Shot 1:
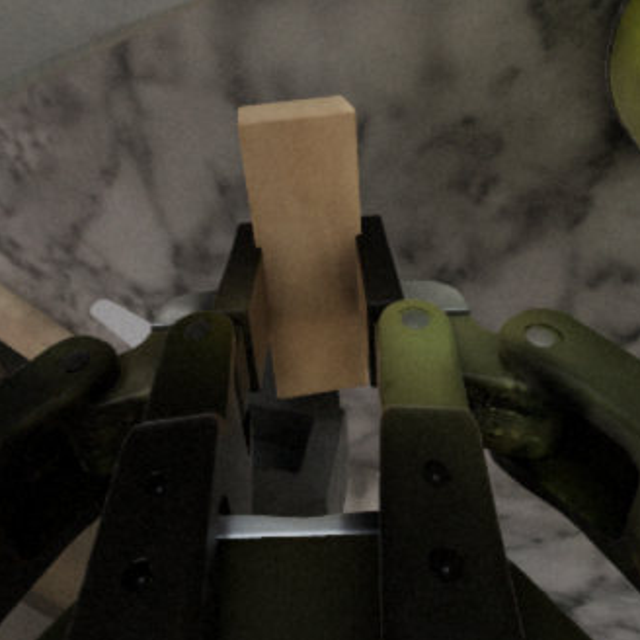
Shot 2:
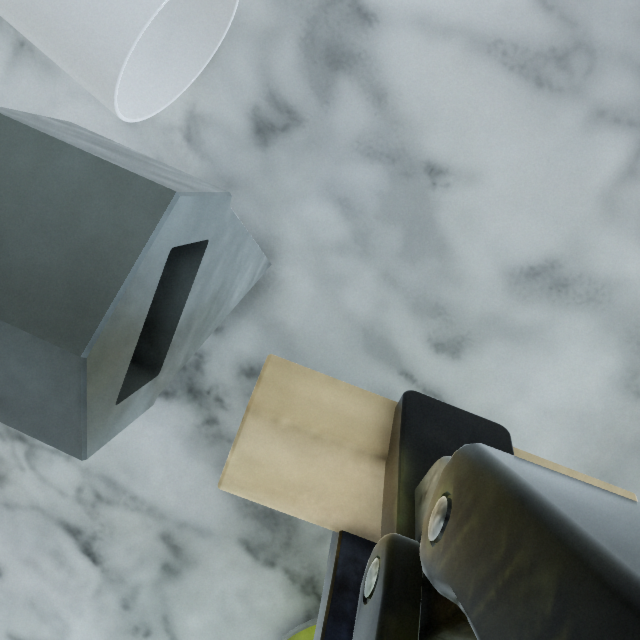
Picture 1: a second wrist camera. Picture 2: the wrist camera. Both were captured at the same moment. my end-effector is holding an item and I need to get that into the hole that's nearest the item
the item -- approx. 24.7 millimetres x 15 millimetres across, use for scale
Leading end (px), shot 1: (319, 373)
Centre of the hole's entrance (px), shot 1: (261, 434)
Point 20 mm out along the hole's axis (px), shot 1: (251, 389)
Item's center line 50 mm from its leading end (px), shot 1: (304, 213)
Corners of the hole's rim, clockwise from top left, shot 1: (230, 400), (315, 416), (298, 474), (205, 453)
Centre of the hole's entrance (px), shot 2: (164, 318)
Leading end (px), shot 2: (241, 421)
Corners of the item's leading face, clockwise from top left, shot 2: (269, 350), (238, 432), (215, 489), (246, 406)
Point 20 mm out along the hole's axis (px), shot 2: (273, 368)
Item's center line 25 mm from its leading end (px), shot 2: (364, 467)
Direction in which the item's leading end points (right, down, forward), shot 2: [-0.93, -0.36, -0.05]
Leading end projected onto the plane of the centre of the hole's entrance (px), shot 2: (158, 382)
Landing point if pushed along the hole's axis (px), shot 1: (324, 412)
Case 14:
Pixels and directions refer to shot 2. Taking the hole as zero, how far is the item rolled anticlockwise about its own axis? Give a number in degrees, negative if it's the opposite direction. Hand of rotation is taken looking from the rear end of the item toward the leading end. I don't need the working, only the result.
23
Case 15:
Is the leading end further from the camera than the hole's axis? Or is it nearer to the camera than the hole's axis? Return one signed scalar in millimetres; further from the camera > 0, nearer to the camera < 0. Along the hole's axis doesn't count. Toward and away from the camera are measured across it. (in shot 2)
16
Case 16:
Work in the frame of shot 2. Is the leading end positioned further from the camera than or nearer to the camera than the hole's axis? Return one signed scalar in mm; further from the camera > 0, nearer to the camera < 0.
16
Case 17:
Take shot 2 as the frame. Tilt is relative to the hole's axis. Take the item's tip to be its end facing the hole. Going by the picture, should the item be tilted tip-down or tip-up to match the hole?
tip-up
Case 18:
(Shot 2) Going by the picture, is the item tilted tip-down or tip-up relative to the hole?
tip-down
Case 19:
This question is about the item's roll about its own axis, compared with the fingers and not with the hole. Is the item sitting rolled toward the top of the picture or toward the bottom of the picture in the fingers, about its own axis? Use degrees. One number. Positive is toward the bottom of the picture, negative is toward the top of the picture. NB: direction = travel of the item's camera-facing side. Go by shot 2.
8
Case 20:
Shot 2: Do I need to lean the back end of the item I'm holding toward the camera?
Yes.
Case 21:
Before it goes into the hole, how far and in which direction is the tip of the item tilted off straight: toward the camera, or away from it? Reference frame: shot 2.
5° toward the camera
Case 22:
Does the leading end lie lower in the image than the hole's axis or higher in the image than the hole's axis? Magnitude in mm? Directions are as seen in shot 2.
Lower, 11 mm
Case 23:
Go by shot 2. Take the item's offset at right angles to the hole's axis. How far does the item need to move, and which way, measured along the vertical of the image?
11 mm toward the top
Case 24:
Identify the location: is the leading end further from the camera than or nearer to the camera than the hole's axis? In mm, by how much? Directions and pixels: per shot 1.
Further, 3 mm
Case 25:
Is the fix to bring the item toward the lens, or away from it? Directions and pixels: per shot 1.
Toward the lens, 3 mm.
